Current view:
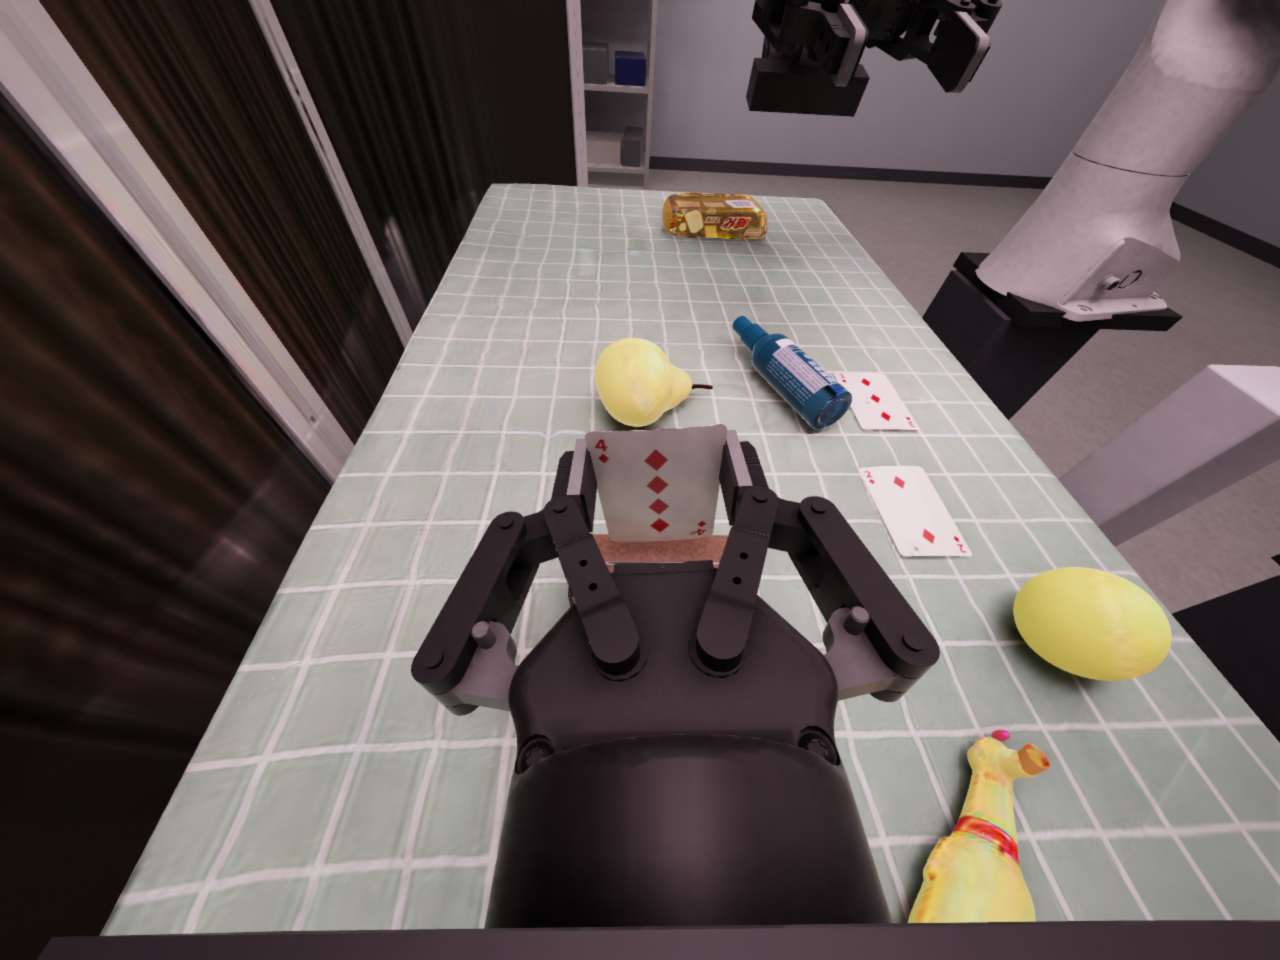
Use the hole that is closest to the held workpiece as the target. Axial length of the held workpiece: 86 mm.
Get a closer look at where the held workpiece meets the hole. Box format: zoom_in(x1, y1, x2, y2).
zoom_in(510, 360, 750, 600)
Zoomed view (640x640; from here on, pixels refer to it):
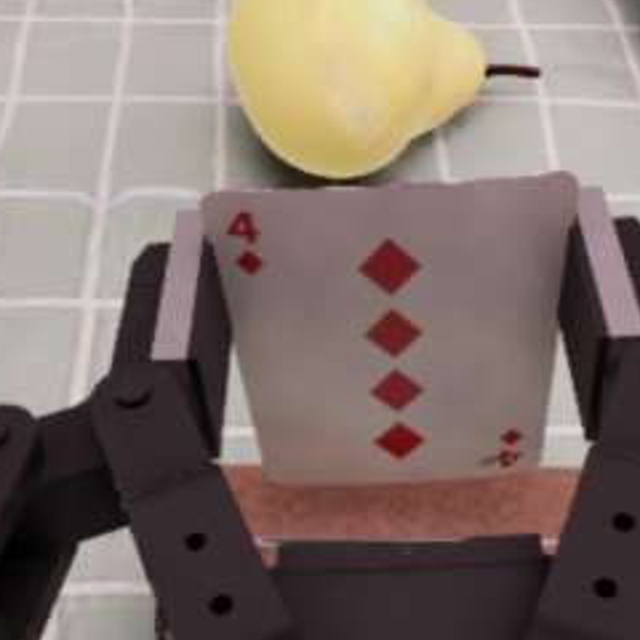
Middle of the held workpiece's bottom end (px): (403, 479)
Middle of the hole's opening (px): (397, 546)
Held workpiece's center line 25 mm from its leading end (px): (399, 413)
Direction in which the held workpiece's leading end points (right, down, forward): [0.07, 0.61, 0.79]
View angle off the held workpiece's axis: 30°
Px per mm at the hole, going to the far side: 4.2
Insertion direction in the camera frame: [-0.05, 0.63, 0.78]
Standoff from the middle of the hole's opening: 16 mm
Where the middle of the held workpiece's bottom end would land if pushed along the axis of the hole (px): (397, 516)

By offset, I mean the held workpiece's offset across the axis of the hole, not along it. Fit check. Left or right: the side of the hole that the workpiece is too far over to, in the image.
Left

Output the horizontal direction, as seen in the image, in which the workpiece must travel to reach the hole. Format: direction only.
right

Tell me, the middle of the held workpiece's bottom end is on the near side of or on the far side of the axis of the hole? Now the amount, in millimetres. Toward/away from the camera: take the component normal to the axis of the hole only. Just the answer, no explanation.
7 mm to the far side

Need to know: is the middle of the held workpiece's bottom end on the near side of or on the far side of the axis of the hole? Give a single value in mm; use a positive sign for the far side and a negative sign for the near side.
+7

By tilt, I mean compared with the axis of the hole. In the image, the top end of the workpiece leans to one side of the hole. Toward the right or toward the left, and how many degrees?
Toward the left, 6°

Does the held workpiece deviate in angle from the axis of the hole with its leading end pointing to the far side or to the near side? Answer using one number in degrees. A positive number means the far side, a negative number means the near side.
+2

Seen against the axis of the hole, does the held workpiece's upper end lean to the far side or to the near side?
Near side
